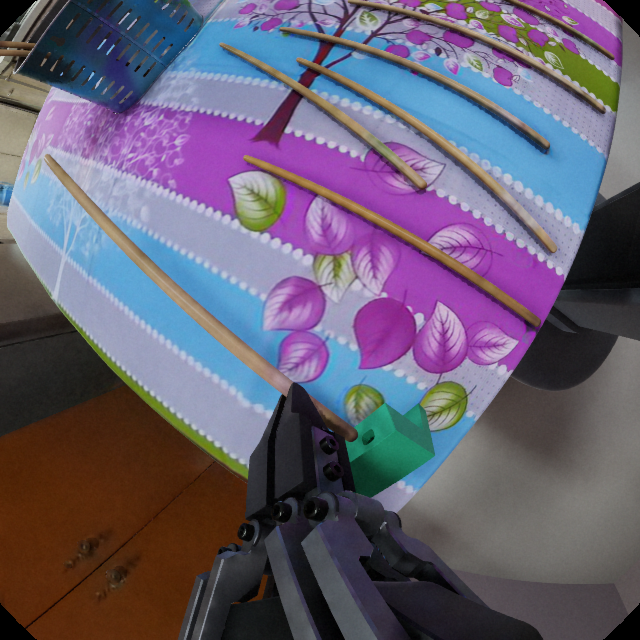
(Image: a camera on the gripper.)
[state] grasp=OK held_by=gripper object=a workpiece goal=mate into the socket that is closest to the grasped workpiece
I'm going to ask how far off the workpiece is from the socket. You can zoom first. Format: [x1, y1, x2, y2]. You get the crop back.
[280, 380, 380, 480]
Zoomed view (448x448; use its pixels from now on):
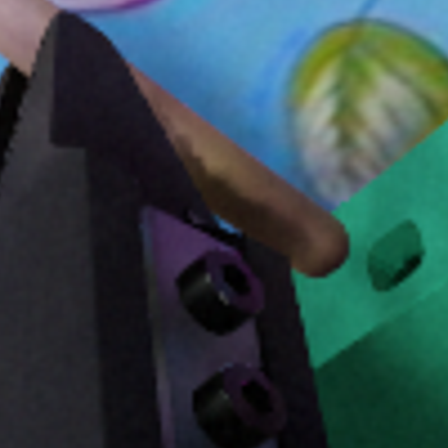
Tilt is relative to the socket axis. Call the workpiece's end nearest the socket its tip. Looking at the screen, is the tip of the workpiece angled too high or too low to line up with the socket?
Too low
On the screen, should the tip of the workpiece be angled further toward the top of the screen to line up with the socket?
Yes
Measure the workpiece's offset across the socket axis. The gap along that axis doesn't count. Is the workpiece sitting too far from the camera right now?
Yes
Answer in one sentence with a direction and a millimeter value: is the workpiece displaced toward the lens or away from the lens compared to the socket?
It is displaced 2 mm away from the lens.
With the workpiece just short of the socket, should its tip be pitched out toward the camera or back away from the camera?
Back away from the camera
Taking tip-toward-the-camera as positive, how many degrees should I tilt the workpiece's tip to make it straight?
-11.1 degrees
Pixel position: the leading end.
[338, 260]
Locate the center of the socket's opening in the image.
[394, 256]
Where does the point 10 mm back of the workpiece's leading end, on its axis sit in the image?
[269, 210]
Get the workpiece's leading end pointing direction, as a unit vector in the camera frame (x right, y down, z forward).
[0.75, 0.64, 0.13]
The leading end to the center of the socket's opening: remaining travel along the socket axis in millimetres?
4 mm
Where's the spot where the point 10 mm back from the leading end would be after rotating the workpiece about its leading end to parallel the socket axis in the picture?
[273, 220]
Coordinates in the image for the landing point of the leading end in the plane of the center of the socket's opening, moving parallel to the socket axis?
[366, 276]
